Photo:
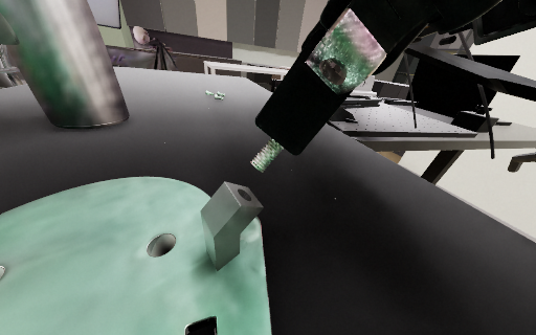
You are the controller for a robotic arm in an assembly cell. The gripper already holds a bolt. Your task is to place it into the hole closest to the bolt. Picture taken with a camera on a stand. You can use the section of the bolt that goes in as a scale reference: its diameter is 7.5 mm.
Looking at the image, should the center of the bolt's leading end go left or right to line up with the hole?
right
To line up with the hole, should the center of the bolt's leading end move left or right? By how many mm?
right, 4.1 mm
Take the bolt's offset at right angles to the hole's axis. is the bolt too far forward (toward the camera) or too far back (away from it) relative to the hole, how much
too far forward, 2.3 mm
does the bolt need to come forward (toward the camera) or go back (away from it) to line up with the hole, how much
back, 2.3 mm
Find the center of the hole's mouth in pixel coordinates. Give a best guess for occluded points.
(244, 194)
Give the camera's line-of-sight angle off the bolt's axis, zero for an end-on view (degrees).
79°
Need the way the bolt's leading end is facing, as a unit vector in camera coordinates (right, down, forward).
[-0.65, 0.74, 0.15]
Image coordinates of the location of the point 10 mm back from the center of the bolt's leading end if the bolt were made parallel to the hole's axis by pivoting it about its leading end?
(271, 149)
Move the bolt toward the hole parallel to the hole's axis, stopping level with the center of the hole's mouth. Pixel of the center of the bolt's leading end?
(236, 190)
